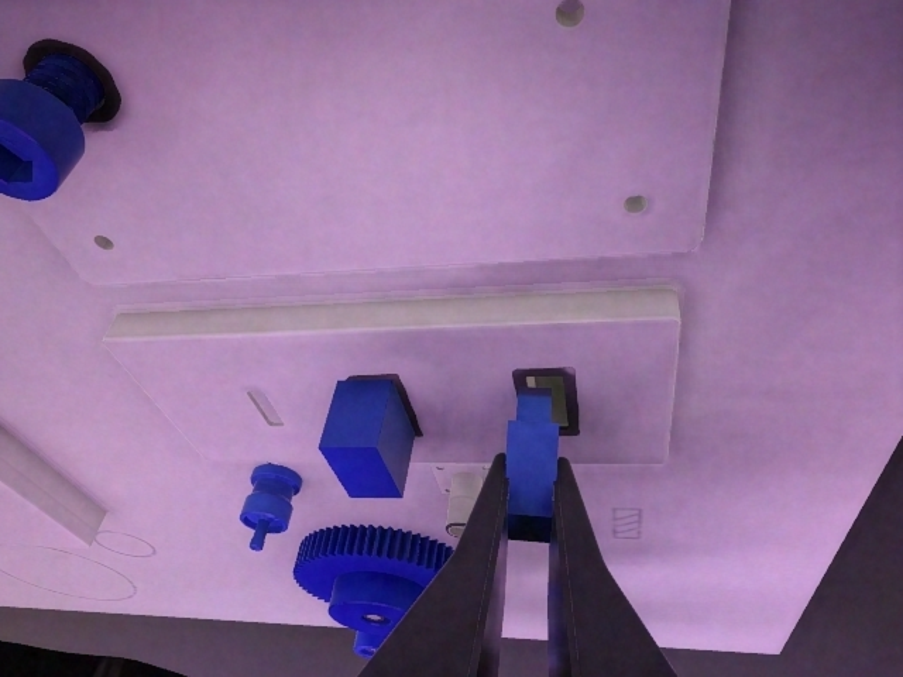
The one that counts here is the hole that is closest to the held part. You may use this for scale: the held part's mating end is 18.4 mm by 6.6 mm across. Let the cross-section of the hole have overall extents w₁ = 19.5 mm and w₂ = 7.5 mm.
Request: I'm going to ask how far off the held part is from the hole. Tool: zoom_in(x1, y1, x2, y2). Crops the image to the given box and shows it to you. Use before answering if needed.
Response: zoom_in(400, 350, 640, 590)
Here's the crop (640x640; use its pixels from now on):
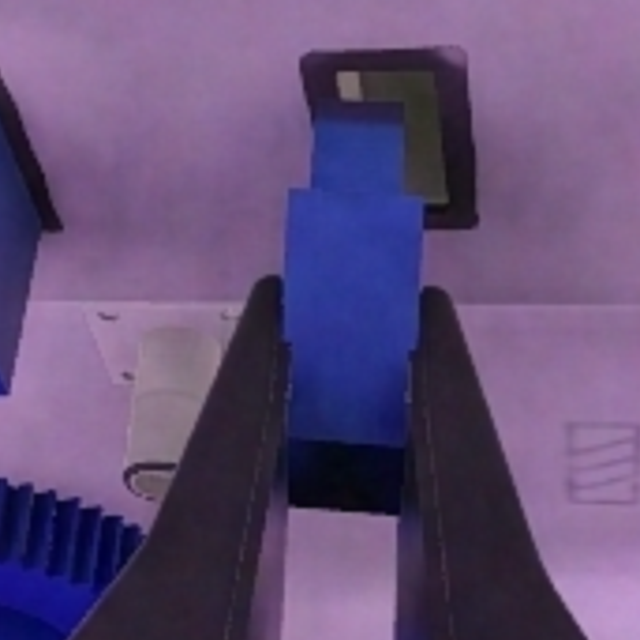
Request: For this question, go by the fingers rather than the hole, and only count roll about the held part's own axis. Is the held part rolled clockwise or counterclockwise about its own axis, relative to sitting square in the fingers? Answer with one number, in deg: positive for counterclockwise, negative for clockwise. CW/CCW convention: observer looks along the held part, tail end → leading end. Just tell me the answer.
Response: 0
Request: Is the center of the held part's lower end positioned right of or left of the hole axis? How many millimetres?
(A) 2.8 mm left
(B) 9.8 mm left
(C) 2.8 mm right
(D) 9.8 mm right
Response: A
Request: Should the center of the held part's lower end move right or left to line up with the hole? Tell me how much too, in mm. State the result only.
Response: 2.8 mm right
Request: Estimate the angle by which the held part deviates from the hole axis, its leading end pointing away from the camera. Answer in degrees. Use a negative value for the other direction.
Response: 4
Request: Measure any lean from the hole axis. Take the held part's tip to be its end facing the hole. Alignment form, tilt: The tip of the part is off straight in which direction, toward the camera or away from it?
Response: The tip is off straight by 4° away from the camera.
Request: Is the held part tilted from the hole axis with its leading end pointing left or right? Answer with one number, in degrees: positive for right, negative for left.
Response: 0
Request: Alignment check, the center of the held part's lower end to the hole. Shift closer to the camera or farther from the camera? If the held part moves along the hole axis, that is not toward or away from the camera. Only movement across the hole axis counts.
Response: Closer
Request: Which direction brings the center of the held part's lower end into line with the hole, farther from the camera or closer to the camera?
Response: Closer
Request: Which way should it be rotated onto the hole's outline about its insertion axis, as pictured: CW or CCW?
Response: CCW
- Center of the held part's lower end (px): (356, 175)
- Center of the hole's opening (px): (394, 146)
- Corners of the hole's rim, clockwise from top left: (333, 71), (435, 69), (450, 214), (358, 214)
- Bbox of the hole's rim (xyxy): [333, 69, 450, 214]
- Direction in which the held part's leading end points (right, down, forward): [0.12, -0.72, 0.68]
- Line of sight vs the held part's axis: 52°
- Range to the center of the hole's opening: 14.4 cm
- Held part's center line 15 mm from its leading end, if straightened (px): (349, 346)
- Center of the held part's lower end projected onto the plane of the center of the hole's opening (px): (357, 158)
